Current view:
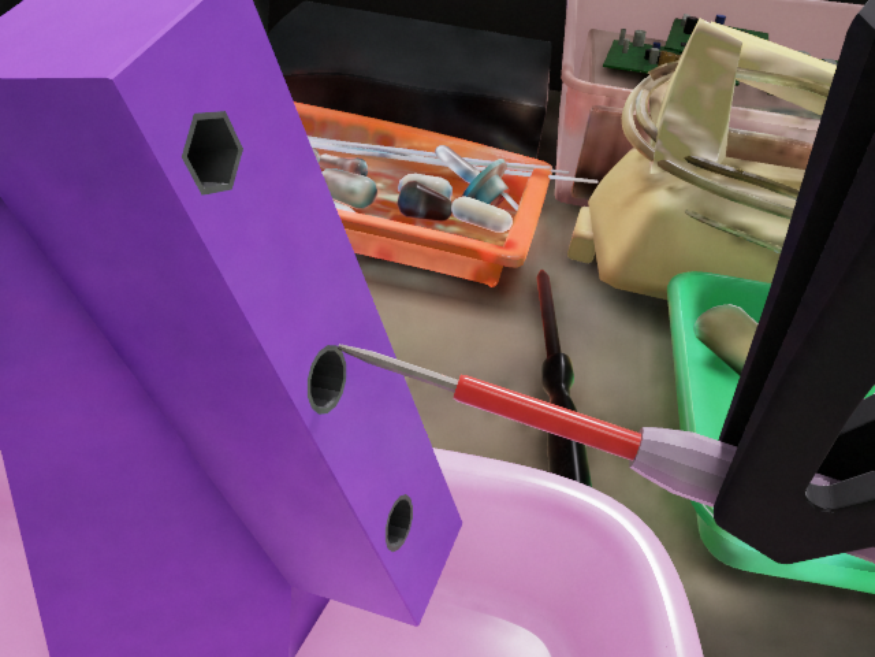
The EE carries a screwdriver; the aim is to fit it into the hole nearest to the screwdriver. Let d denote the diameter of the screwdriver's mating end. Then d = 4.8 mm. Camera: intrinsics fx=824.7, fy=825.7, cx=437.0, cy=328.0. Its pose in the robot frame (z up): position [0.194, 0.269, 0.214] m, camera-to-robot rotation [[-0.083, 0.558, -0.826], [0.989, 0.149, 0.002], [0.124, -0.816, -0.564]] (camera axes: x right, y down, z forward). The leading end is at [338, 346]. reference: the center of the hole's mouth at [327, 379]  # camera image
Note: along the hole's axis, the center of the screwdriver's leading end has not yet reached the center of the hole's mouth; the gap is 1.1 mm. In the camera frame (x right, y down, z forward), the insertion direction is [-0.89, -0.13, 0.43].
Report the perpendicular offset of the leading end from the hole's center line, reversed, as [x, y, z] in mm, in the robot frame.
[3.6, -0.1, -4.8]
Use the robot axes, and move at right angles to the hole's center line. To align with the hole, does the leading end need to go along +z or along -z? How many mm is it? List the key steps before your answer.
Move toward the bottom of the picture ≈ 6.0 mm, along [0.61, -0.02, -0.79]
Move to the far side ≈ 0.1 mm, along [-0.71, 0.43, -0.56]
z: 6.0 × -0.79 + 0.1 × -0.56 = -4.8 mm
Final answer: 4.8 mm -z
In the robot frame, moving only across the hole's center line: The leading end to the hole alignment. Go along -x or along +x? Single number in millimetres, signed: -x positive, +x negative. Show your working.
Move toward the bottom of the picture ≈ 6.0 mm, along [0.61, -0.02, -0.79]
Move to the far side ≈ 0.1 mm, along [-0.71, 0.43, -0.56]
x: 6.0 × 0.61 + 0.1 × -0.71 = 3.6 mm
Final answer: -3.6
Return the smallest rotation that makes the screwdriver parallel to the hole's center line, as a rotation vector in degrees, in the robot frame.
[19, -4, -11]
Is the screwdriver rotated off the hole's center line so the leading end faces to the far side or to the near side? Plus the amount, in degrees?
20 degrees to the near side
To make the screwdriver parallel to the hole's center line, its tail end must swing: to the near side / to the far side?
Near side
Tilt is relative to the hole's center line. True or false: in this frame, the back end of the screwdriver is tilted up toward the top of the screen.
False
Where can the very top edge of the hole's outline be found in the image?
[332, 350]
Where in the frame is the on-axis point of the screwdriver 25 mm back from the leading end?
[473, 392]
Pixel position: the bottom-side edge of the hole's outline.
[322, 408]
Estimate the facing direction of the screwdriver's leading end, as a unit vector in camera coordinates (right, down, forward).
[-0.94, -0.31, 0.10]
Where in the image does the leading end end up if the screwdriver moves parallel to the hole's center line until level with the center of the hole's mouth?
[333, 345]
